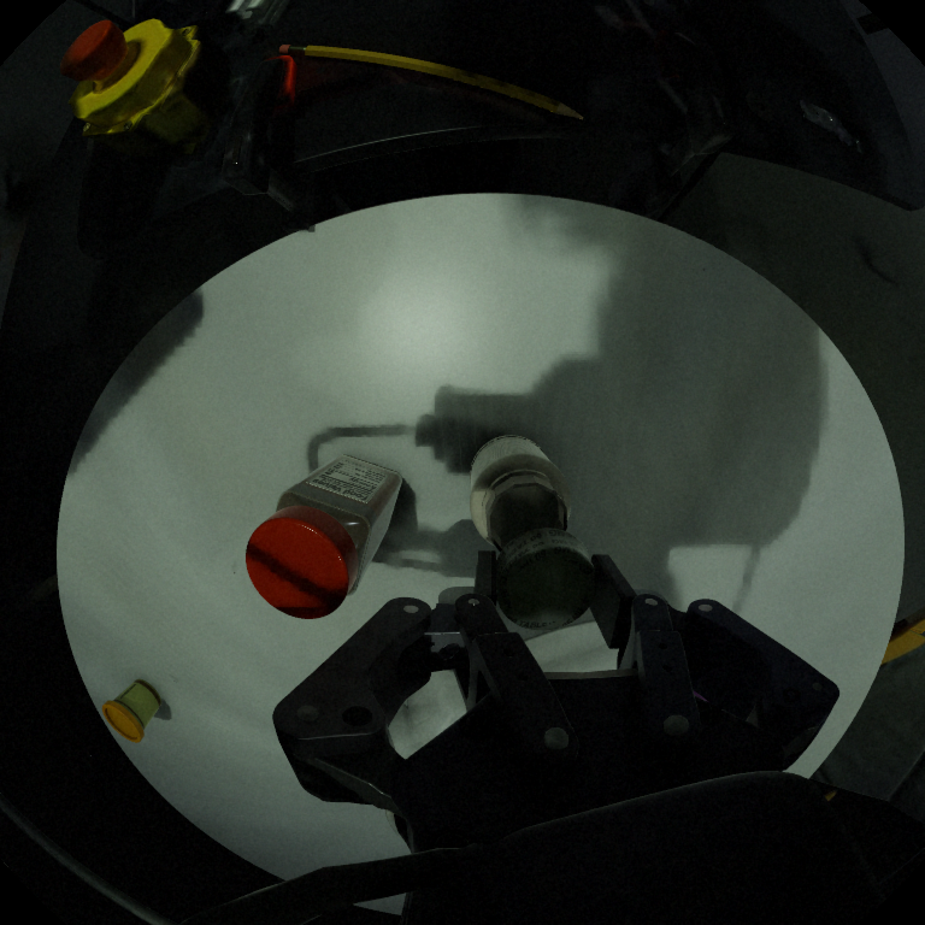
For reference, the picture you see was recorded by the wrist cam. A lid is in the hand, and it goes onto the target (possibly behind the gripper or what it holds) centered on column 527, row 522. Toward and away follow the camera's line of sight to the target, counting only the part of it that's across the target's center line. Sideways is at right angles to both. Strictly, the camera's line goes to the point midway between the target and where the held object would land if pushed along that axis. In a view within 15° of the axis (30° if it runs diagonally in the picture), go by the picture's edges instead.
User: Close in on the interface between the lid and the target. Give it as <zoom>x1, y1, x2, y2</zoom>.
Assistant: <zoom>400, 430, 630, 660</zoom>
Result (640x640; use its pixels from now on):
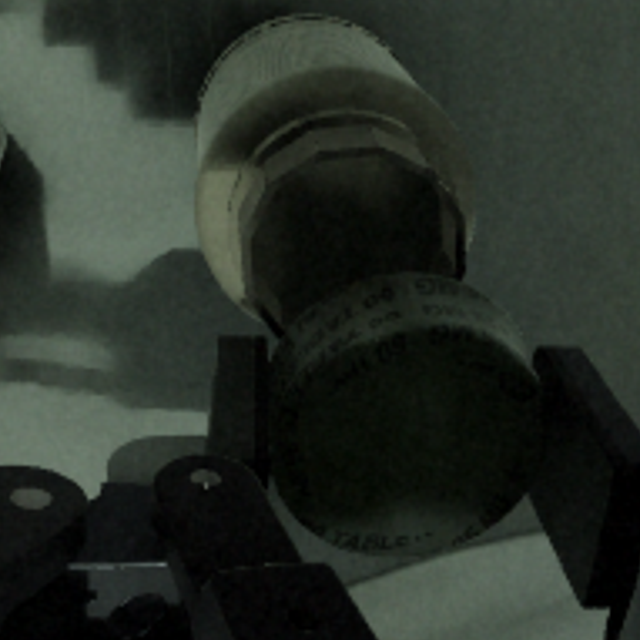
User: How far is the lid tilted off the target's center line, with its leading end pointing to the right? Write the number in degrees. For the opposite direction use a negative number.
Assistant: +3
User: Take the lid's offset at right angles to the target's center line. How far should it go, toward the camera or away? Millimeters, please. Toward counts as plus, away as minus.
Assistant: +19.7 mm
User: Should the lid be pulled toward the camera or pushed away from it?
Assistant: pulled
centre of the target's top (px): (355, 257)
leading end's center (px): (397, 393)
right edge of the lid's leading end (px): (526, 349)
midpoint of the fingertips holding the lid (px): (393, 394)
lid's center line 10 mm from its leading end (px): (407, 431)
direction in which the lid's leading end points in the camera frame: [0.04, -0.30, 0.95]
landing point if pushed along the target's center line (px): (390, 372)
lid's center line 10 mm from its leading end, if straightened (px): (409, 426)
